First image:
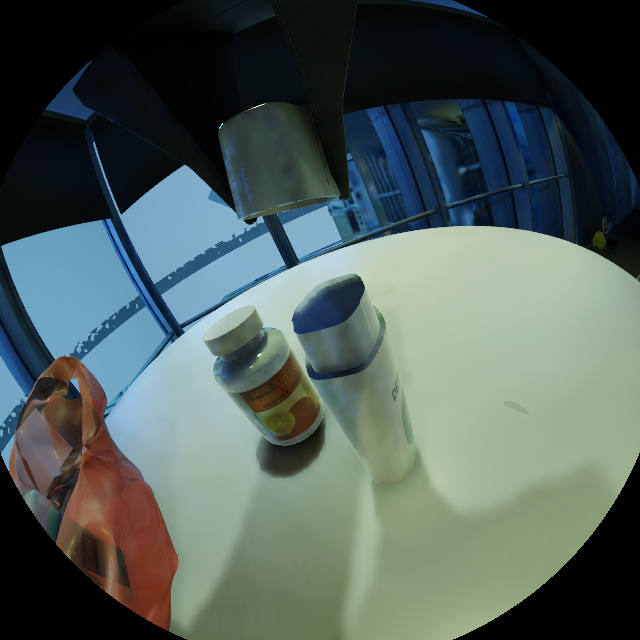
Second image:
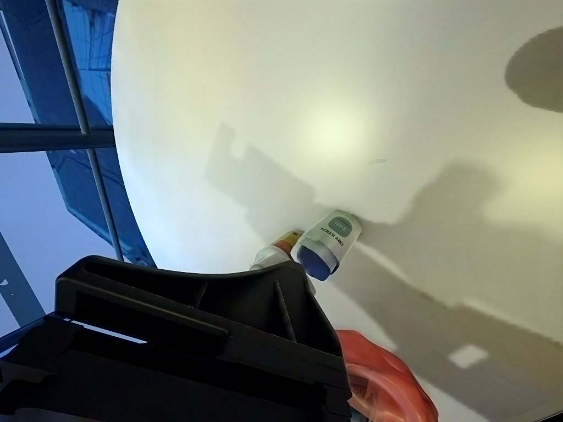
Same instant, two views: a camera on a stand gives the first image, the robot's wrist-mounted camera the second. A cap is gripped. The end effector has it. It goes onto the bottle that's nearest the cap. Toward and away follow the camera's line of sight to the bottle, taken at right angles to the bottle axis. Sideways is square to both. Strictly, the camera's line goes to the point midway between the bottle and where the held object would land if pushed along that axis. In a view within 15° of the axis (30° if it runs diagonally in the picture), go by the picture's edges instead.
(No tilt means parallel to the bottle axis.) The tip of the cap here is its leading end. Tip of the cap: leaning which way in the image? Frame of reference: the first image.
Left

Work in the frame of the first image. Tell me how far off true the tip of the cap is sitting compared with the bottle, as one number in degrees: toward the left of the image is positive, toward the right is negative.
10°

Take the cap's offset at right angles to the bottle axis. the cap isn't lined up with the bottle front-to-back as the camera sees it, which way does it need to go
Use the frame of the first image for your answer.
forward, toward the camera

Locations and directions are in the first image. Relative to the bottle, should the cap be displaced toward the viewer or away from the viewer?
Toward the viewer

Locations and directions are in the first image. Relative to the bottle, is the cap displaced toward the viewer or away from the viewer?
Away from the viewer

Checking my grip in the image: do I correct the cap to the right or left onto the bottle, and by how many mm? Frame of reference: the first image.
Left, 1.8 mm

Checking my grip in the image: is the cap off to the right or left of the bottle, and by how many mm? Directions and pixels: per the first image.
Right, 1.8 mm
